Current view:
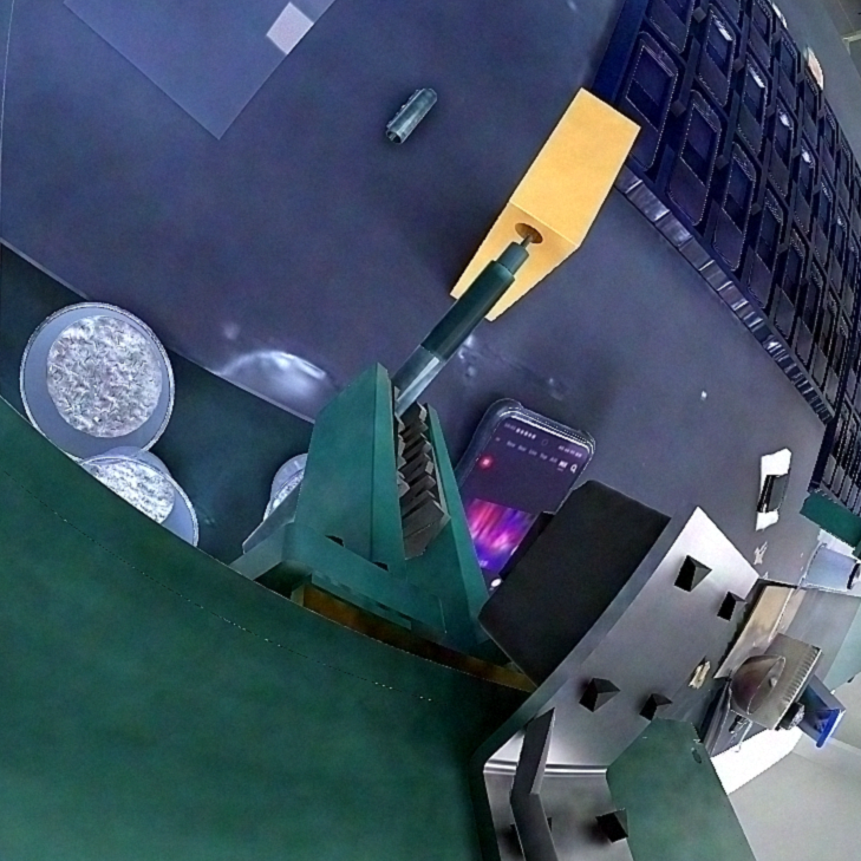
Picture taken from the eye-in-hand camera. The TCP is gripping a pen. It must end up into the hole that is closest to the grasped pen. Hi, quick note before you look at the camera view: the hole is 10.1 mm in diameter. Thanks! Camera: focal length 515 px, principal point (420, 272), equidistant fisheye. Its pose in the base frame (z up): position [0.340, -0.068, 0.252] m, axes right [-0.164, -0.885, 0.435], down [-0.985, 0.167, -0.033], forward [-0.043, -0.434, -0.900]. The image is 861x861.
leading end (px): (531, 235)
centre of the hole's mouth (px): (528, 233)
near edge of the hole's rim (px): (532, 226)
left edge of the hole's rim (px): (514, 225)
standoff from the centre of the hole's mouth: 5.1 mm
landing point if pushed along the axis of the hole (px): (539, 222)
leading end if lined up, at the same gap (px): (521, 245)
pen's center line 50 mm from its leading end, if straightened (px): (440, 380)

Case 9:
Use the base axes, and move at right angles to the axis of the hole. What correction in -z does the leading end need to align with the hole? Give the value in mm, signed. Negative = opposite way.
9.1

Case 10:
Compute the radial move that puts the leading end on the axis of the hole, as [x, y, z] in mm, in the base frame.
[-2.7, -2.5, -9.1]

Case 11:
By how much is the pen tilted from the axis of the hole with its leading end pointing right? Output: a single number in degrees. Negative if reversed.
7

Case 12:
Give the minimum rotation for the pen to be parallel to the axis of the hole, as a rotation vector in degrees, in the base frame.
[7, 6, 3]

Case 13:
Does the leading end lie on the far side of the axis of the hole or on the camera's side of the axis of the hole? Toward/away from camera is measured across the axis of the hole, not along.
camera's side

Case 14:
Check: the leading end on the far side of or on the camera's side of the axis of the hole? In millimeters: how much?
camera's side, 9.7 mm

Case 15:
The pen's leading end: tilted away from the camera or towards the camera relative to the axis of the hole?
towards

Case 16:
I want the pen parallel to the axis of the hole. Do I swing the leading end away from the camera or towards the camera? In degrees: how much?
away, 7°
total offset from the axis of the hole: 9.8 mm
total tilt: 10°
